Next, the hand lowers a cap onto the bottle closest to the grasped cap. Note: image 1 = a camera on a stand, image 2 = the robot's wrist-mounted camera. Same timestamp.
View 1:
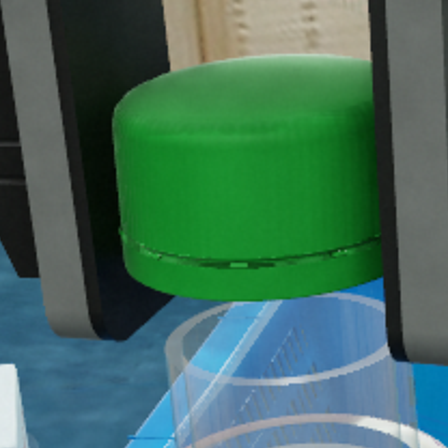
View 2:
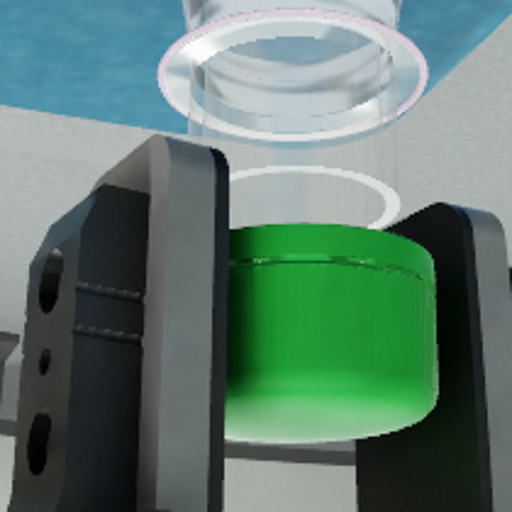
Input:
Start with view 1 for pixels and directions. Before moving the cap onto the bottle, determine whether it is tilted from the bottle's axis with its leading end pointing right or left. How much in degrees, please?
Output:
Left, 1°
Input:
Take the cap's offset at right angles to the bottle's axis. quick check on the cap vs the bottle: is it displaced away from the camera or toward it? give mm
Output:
away from the camera, 3 mm
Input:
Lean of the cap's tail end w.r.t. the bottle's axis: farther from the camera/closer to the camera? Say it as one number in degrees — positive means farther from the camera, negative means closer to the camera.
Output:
0
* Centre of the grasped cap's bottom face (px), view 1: (274, 247)
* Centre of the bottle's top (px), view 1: (285, 335)
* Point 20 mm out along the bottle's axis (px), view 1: (265, 146)
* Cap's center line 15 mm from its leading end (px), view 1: (262, 104)
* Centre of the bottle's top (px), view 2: (292, 208)
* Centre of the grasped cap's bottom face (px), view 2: (295, 270)
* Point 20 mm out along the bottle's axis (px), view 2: (292, 376)
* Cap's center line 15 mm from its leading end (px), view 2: (297, 403)
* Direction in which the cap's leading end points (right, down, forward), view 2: [0.01, -0.86, 0.51]
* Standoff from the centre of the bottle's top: 9 mm
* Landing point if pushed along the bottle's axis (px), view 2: (295, 199)
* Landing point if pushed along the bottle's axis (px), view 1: (282, 325)
